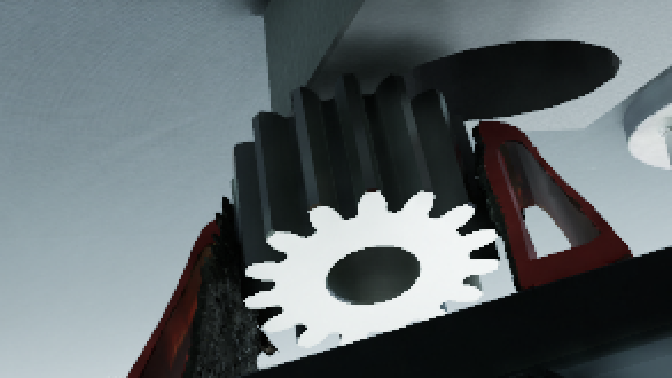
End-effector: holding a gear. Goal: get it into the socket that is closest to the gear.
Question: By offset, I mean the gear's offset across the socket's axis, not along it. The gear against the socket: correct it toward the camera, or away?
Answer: away

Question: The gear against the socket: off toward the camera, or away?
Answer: toward the camera

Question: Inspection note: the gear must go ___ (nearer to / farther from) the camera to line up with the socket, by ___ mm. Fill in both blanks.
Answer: Farther from, 3 mm

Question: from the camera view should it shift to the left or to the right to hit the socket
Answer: to the right

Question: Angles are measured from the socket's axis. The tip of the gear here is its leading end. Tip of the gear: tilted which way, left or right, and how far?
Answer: 6° to the left

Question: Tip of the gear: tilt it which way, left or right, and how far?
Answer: 6° to the right

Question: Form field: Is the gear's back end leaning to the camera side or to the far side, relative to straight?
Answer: The back end leans 25° to the camera side.

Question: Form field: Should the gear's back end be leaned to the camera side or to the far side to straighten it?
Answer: The back end should be leaned 25° to the far side.

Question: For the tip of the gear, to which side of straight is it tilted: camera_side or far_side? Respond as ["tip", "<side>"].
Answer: ["tip", "far_side"]
